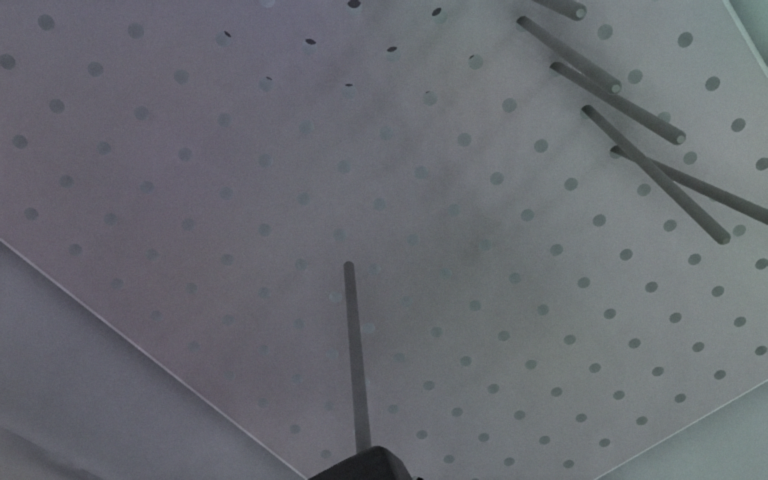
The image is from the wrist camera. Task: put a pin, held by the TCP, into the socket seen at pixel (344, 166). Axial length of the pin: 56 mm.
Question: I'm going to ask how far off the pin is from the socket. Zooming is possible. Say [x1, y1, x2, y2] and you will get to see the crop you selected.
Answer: [170, 120, 430, 380]
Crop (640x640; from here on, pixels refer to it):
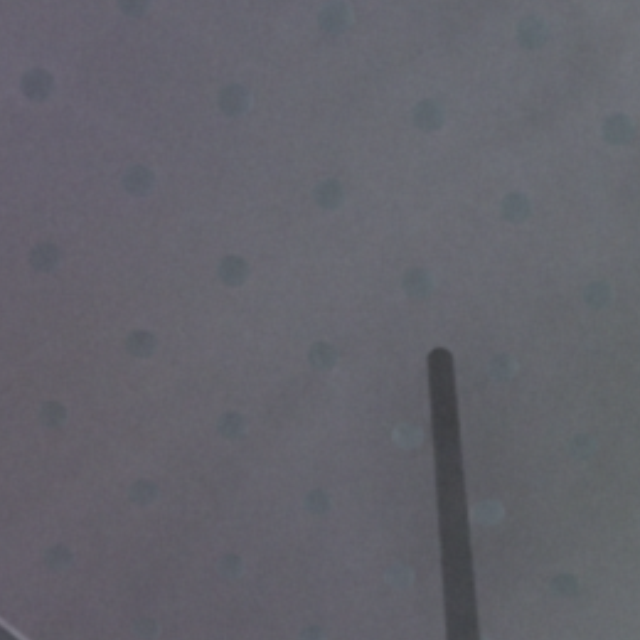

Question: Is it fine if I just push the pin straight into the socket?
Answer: Not yet. Swing the pin's rear end 2 degrees left, pivoting on its leading end. Shift the pin 0.8 mm left and 8.6 mm to the near side. Then slide it straight in.

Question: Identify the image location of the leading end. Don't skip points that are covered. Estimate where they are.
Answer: x=439, y=354

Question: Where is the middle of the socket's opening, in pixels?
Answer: x=428, y=115

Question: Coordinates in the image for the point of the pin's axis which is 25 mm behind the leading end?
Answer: x=459, y=588

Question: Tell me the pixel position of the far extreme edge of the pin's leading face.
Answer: x=439, y=366

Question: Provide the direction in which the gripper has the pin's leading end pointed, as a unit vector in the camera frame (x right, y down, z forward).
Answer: [-0.09, -0.45, 0.89]

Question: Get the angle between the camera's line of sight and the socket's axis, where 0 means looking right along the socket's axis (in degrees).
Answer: 21 degrees

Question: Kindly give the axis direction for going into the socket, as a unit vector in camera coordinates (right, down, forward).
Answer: [-0.05, -0.45, 0.89]

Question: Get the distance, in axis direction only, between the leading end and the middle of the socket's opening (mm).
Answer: 20.6 mm

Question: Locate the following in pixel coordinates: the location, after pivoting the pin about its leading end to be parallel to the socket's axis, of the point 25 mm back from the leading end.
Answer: x=440, y=588

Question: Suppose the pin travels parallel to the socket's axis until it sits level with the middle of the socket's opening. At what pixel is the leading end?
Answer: x=439, y=222

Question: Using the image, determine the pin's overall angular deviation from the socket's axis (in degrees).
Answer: 2 degrees
